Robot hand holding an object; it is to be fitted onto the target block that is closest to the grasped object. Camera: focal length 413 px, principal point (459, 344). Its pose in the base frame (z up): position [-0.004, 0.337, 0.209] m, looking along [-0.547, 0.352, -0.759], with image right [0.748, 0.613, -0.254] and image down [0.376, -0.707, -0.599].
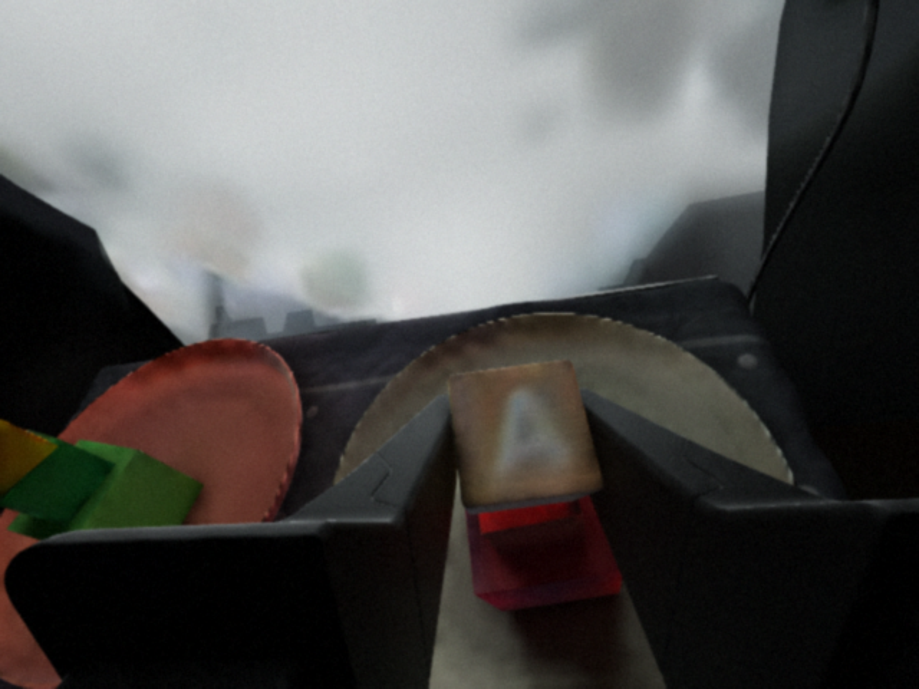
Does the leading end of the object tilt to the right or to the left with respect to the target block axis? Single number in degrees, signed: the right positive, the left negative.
-7
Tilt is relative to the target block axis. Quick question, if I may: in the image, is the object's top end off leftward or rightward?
It is off 7° rightward.
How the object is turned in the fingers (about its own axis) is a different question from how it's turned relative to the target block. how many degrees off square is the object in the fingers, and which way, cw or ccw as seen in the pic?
5° ccw
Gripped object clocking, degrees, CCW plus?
+5°
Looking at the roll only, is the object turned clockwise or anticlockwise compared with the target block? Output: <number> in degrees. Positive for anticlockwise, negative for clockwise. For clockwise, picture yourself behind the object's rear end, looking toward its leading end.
-1
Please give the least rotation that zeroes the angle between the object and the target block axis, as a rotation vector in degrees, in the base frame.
[-3, -17, 0]
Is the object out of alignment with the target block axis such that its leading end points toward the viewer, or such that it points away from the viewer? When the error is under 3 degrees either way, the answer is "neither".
away
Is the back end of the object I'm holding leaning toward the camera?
Yes.
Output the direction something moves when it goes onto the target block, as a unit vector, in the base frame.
[0.00, 0.00, -1.00]
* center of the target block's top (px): (520, 474)
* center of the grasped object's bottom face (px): (512, 452)
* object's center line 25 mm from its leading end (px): (519, 432)
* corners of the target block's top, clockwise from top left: (468, 440), (556, 420), (583, 514), (480, 534)
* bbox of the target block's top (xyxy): [468, 420, 583, 534]
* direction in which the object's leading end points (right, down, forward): [0.06, 0.42, 0.91]
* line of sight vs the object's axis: 11 degrees
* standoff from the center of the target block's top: 16.9 mm
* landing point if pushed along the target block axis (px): (521, 474)
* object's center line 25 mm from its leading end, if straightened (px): (495, 409)
